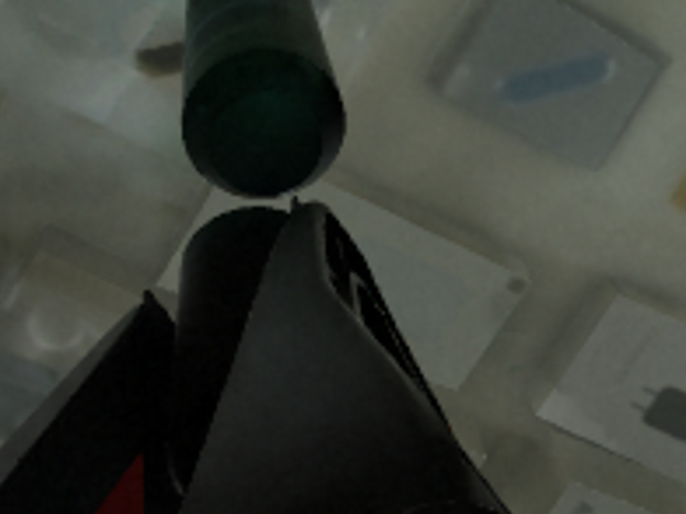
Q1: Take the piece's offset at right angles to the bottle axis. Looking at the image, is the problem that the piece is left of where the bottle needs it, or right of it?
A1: It's left of it.
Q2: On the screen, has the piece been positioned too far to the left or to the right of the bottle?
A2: It has been positioned too far to the left.
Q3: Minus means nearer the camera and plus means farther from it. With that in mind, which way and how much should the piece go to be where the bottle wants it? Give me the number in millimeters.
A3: -4 mm
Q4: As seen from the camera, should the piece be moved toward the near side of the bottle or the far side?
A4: near
